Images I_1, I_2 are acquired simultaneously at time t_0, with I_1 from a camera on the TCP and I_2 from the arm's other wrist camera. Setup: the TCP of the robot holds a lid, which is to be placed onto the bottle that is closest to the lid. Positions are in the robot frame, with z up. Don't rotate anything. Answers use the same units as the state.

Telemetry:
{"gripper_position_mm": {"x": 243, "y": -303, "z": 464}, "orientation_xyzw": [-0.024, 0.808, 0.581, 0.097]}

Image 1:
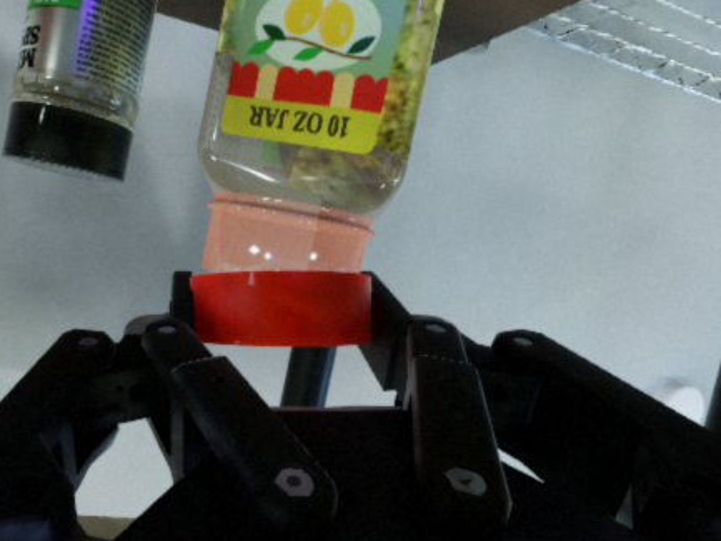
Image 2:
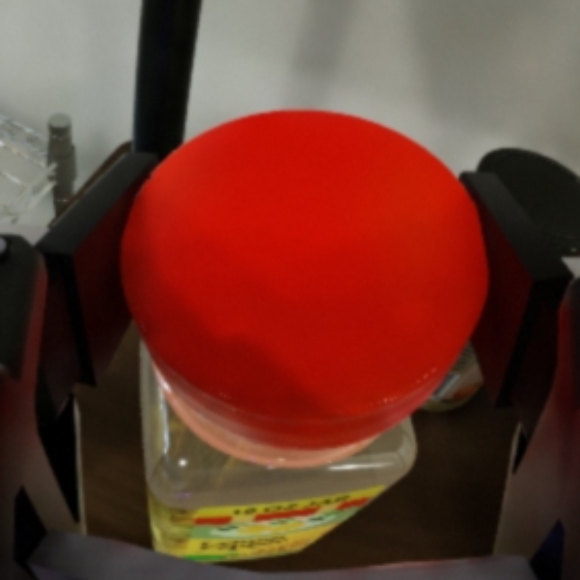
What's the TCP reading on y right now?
-303 mm
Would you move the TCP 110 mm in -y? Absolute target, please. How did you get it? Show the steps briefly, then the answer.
Now at {"x": 243, "y": -303, "z": 464}
Move by {"x": 0, "y": -110, "z": 0}
x: 243 + 0 = 243
y: -303 - 110 = -413
z: 464 + 0 = 464
Answer: {"x": 243, "y": -413, "z": 464}
